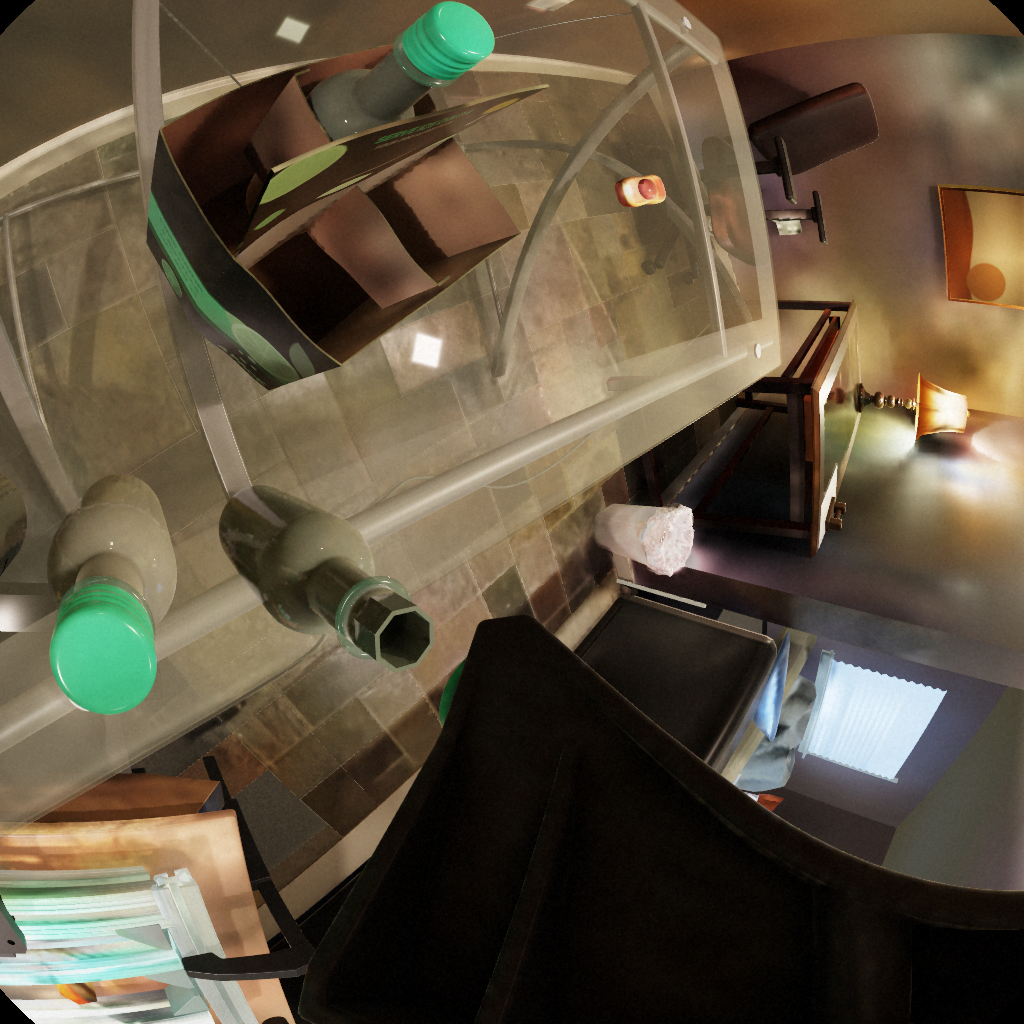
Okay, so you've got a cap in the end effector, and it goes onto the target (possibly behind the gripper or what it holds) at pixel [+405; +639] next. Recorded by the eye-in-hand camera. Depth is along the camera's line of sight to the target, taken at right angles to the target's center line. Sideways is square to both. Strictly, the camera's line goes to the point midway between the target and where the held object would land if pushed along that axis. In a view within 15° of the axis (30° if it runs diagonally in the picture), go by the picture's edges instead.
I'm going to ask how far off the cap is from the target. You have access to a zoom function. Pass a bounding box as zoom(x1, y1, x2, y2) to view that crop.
zoom(300, 560, 540, 800)
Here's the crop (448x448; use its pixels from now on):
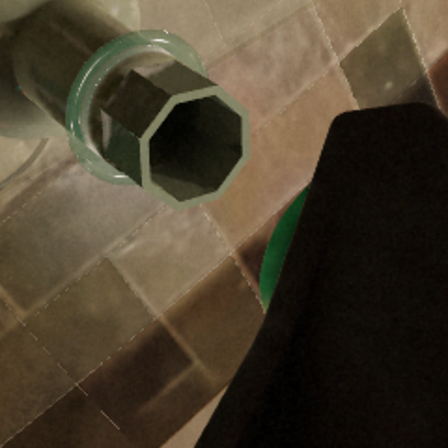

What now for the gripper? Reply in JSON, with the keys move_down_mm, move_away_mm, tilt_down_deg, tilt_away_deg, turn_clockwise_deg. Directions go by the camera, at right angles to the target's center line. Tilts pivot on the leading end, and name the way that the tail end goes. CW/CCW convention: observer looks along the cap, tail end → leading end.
{"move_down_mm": -0.3, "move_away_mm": 0.0, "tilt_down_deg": -1, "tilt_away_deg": -1, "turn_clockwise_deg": 0}
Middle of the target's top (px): [197, 149]
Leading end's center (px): [344, 249]
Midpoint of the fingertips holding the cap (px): [432, 168]
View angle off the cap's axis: 52 degrees
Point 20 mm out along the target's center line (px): [277, 203]
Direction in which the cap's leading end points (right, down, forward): [-0.69, -0.19, 0.70]
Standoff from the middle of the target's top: 33.6 mm
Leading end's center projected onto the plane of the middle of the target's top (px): [196, 150]
